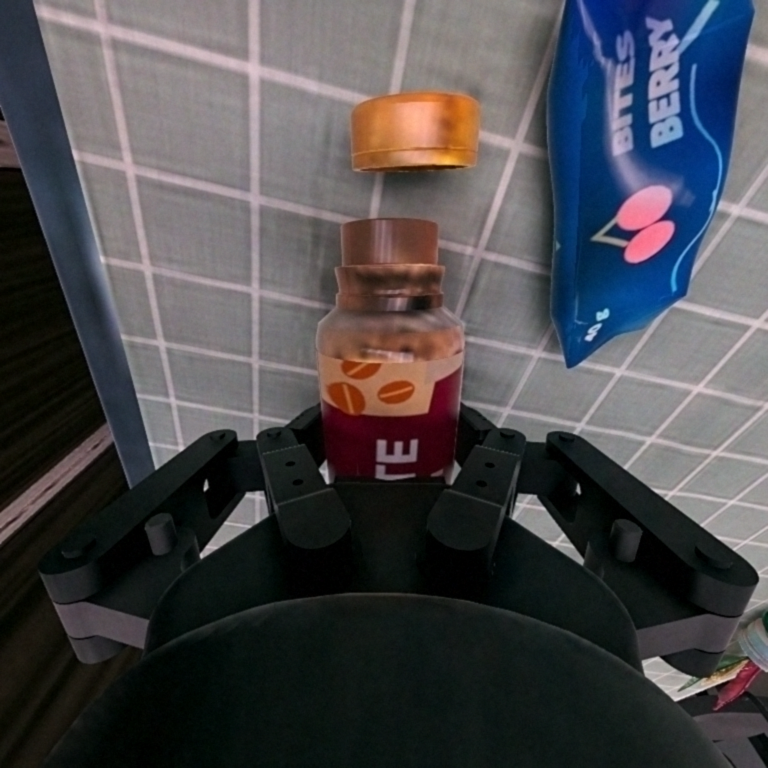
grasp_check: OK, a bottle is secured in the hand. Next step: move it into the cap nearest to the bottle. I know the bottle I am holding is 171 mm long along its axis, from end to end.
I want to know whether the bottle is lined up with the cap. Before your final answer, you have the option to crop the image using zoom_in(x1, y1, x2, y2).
zoom_in(180, 110, 620, 550)
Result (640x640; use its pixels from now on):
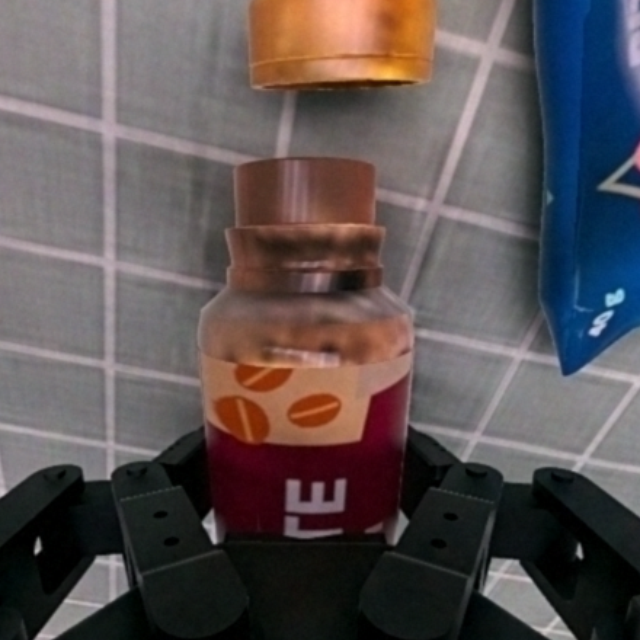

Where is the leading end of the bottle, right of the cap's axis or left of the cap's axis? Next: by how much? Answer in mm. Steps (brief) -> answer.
Leading end at [304, 168], cap at [339, 85]
Gap along the axis ≈ 15.8 mm
Pushed straight in, it lands at [303, 86]
Its miss has a component of 35.9 px left
Scale that way ≈ 4.69 px/mm
Offset = 35.9 / 4.69 = 7.7 mm
=> 7.7 mm left

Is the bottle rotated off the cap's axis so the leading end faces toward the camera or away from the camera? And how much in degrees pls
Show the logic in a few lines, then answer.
If it were straight, the bottle would be seen about 95° from end-on
It's seen about 82° from end-on
Its rear end leans 95 - 82 = 13° toward the camera, so its leading end points away from the camera
=> 13° away

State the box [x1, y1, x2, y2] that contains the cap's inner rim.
[262, 79, 420, 89]

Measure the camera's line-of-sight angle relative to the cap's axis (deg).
88

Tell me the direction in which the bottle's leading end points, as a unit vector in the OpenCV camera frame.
[-0.01, -0.95, -0.33]

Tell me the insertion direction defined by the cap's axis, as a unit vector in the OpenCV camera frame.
[-0.03, -0.85, -0.53]

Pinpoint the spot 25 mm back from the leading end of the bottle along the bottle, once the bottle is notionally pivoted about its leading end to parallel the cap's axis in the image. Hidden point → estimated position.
[306, 276]
